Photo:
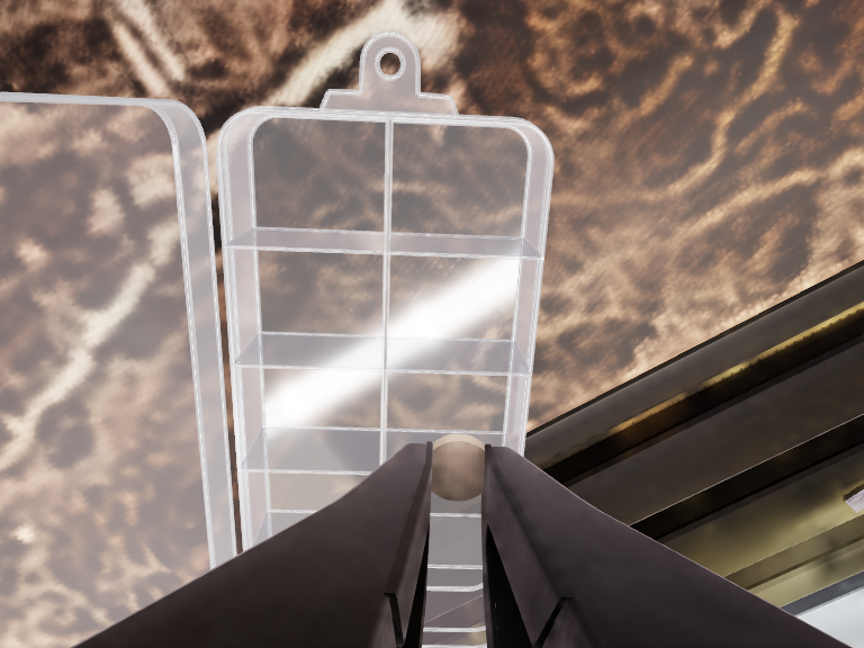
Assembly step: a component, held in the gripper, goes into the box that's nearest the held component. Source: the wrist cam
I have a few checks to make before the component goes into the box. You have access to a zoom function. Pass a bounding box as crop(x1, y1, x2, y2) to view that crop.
crop(270, 250, 560, 540)
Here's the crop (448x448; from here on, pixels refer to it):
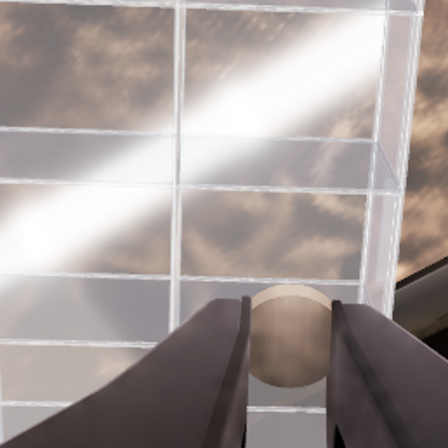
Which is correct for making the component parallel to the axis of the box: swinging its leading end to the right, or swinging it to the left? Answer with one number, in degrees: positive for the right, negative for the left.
-1
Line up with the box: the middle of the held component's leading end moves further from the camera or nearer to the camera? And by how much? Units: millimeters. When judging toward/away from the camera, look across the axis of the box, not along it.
further, 6 mm
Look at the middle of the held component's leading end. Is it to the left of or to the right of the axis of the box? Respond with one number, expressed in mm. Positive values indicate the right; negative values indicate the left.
0
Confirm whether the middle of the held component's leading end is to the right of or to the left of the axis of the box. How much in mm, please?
0 mm
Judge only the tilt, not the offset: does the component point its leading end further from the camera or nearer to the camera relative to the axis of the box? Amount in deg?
nearer, 1°
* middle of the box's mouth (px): [283, 270]
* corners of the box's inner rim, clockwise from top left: [176, 188], [398, 195], [382, 347], [174, 342]
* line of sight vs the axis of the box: 29°
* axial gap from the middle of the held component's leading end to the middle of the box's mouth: 23 mm
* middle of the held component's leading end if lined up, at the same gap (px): [294, 368]
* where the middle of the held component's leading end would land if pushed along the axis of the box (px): [278, 232]
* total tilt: 2°
